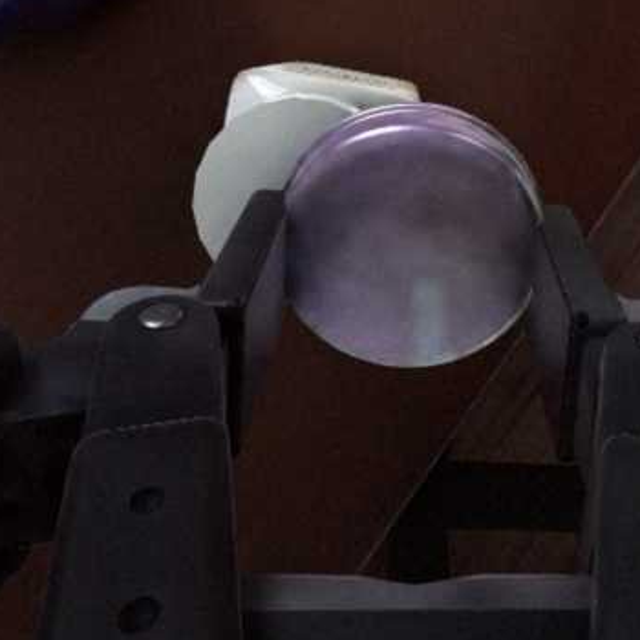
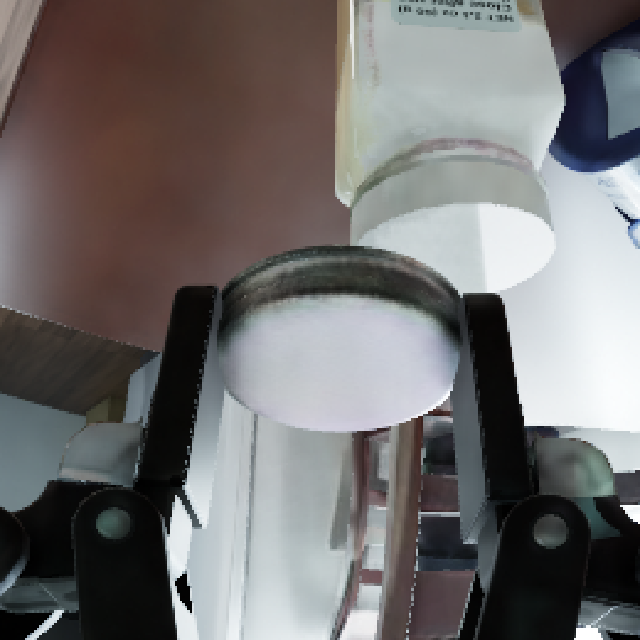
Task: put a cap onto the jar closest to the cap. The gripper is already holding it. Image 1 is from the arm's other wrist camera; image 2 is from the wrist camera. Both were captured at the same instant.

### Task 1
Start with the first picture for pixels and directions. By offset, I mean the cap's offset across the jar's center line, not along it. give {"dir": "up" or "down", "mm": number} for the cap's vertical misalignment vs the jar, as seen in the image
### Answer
{"dir": "down", "mm": 2}

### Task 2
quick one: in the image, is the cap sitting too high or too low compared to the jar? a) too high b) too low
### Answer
b

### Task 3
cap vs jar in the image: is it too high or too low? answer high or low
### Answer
low

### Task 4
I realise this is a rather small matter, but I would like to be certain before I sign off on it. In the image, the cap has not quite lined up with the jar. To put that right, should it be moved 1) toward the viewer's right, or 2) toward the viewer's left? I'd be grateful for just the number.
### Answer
2

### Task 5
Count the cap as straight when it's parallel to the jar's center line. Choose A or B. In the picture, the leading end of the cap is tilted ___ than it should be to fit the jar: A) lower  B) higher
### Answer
B

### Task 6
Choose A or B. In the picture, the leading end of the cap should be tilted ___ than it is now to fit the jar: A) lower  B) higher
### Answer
A
